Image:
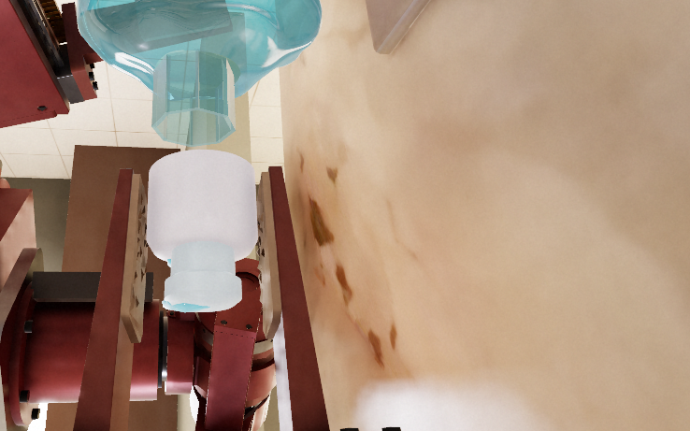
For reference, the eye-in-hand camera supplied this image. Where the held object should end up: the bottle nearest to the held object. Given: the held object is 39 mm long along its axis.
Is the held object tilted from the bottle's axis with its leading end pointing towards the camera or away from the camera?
away
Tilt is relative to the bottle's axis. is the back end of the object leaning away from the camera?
no
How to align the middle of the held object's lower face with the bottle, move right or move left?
left
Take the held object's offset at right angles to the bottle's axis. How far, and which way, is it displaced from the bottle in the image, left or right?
2 mm right
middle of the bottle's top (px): (194, 128)
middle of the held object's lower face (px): (202, 175)
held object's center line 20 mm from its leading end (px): (202, 240)
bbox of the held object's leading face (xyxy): [149, 149, 254, 197]
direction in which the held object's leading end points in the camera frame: [-0.02, -0.88, 0.47]
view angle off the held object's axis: 63 degrees
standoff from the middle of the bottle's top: 16 mm
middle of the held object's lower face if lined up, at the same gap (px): (194, 176)
